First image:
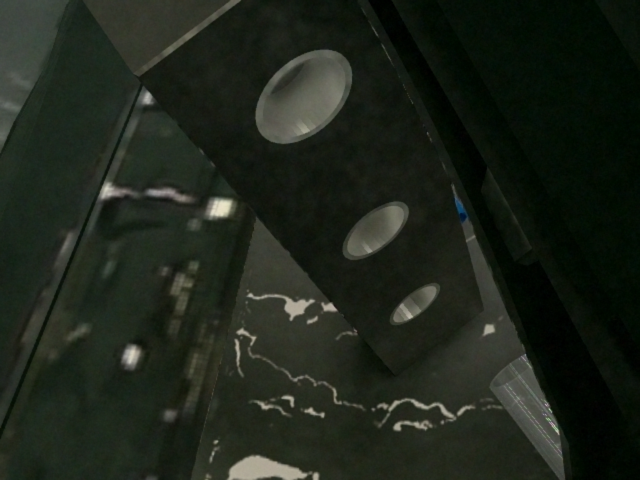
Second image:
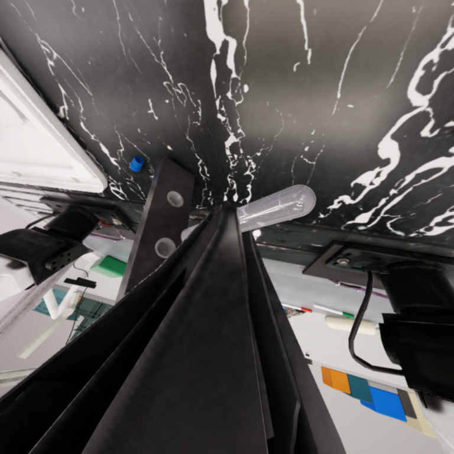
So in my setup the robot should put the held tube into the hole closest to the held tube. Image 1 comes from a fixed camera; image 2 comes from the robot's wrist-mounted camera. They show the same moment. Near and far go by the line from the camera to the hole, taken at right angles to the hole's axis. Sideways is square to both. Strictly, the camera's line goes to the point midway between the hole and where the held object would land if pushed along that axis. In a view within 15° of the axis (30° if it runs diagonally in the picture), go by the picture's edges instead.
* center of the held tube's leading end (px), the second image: [188, 237]
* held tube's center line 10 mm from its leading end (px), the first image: [547, 411]
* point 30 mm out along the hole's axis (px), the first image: [455, 326]
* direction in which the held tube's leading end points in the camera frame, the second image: [-0.74, 0.23, 0.63]
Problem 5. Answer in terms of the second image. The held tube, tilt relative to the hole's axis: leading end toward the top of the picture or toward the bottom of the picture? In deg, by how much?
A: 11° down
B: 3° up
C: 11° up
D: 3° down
B
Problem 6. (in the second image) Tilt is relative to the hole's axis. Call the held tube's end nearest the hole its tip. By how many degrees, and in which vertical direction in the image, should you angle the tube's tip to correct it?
3° down
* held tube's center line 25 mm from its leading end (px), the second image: [213, 229]
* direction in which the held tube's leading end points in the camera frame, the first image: [-0.48, -0.69, 0.53]
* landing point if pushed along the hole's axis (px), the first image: [385, 218]
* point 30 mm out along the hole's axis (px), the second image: [182, 240]
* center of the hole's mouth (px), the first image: [376, 231]
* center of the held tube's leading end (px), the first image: [514, 370]
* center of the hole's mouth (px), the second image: [165, 247]
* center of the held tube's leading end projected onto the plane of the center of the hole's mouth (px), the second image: [161, 249]
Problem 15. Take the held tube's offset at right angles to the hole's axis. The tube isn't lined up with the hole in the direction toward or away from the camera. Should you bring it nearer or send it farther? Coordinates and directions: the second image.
Farther
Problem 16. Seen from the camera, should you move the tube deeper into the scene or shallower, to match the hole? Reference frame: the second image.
Deeper
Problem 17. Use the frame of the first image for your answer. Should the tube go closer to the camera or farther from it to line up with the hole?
Farther
